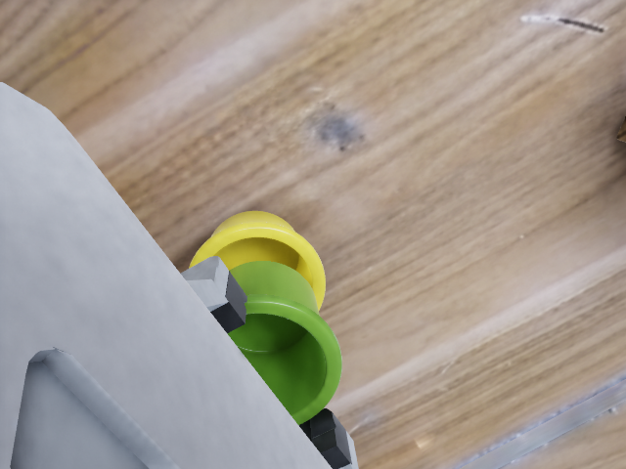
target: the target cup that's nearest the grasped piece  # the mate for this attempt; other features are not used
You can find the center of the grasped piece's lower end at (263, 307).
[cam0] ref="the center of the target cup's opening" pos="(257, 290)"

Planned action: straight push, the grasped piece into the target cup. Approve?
Not yet. Tilt the grasped piece's tail end 4° right and 3° toward the camera, pivoting on its leading end. Move the grasped piece 2 mm left. Then push it straight in.
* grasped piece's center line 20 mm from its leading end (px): (260, 340)
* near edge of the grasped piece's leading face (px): (259, 260)
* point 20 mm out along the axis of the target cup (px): (258, 315)
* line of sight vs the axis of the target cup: 27°
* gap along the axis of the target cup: 17 mm
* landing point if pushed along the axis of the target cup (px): (261, 287)
